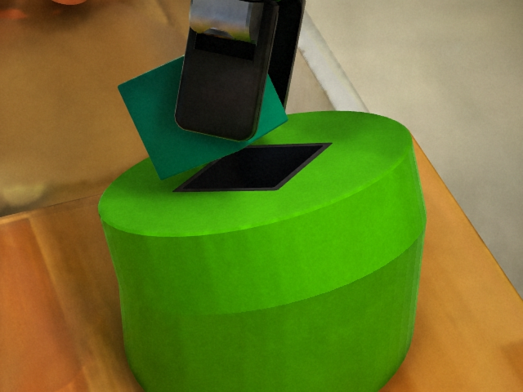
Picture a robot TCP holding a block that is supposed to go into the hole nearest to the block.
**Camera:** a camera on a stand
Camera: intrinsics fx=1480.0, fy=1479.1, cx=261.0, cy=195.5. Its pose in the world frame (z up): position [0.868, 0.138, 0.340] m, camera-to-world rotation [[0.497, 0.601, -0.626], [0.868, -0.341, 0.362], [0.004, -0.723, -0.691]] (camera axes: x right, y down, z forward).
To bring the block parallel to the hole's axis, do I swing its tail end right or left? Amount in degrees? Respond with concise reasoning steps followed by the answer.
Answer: Leading end at [225, 150]
20 mm back along its center line: [195, 85]
If it were straight, that would be at [209, 83]
The difference has a component of 13.5 px left
At about 3.6 px/mm, that's 13.5 / 3.6 = 3.8 mm
Its tail end leans asin(3.8 / 20) = 11° that way, so its leading end points right
Answer: right, 11°
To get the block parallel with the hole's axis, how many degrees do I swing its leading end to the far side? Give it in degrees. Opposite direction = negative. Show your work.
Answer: If it were straight, the block would be seen about 72° from end-on
It's seen about 85° from end-on
Its tail end leans 85 - 72 = 13° to the far side, so its leading end points to the near side
Answer: 13
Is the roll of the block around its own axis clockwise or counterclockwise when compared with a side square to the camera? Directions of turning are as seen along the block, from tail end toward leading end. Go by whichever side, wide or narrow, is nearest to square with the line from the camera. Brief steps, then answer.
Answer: Across its leading end, its midline runs from [186, 165] to [265, 134]
Square to the camera, that would run from [178, 172] to [272, 129]
So it's rolled about 35° clockwise
Answer: clockwise
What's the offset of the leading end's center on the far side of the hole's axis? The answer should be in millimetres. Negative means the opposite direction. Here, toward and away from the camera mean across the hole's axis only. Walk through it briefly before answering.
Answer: Leading end at [225, 150], hole at [253, 167]
Gap along the axis ≈ 7.1 mm
Pushed straight in, it lands at [231, 173]
Its miss has a component of 1.3 px to the near side
Scale that way ≈ 1.12 px/mm
Offset = 1.3 / 1.12 = 1.2 mm
Answer: -1.2
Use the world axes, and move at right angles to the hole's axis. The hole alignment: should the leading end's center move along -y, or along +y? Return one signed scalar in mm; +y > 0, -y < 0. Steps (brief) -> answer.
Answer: Move right ≈ 6.5 mm, along [0.34, 0.93, 0.17]
Move to the far side ≈ 1.1 mm, along [-0.83, 0.38, -0.42]
y: 6.5 × 0.93 + 1.1 × 0.38 = 6.5 mm
Answer: 6.5
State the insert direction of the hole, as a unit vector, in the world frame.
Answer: [0.45, 0.00, -0.89]
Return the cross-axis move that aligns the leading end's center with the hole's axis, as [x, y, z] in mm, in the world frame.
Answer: [1.3, 6.5, 0.6]
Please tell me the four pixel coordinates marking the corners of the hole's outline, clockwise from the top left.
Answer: [181, 189], [234, 148], [323, 145], [274, 187]
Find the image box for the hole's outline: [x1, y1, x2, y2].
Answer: [181, 145, 323, 189]
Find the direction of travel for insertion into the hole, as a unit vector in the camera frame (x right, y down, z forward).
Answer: [0.22, 0.92, 0.34]
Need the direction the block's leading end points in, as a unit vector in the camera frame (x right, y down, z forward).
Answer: [0.41, 0.90, 0.12]
